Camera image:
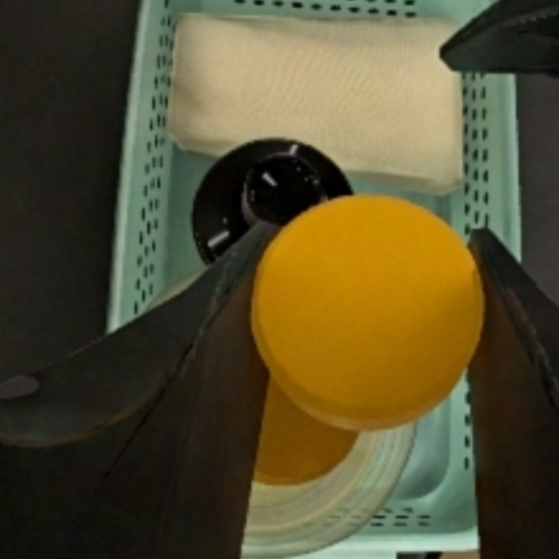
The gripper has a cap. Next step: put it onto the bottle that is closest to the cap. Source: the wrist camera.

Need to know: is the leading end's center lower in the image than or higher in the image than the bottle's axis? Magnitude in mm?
12 mm higher

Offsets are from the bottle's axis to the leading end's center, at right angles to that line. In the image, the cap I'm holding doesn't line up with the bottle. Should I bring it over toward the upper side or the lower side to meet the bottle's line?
lower

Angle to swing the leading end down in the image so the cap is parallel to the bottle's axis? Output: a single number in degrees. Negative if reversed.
-7.9

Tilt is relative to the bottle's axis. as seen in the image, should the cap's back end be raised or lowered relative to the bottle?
it should be lowered.

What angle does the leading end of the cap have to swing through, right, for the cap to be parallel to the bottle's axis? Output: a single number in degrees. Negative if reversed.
-9.9

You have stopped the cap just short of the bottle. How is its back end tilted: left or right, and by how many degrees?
Left, 9.9°

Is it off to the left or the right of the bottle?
right
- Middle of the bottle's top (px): (285, 403)
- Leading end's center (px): (368, 326)
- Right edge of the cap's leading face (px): (474, 322)
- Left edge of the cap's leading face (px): (262, 329)
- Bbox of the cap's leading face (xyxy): [262, 227, 474, 431]
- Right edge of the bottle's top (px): (361, 403)
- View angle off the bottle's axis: 4.0 deg
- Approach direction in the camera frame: [-0.13, 0.30, 0.95]
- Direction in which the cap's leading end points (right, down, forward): [0.04, 0.43, 0.90]
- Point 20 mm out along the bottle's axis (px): (293, 401)

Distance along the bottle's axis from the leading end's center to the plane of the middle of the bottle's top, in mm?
Can't tell exactly from nearly end-on: probably 12 to 28 mm. A side view would settle it.
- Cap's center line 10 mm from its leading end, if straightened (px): (379, 319)
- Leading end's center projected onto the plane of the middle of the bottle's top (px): (347, 340)
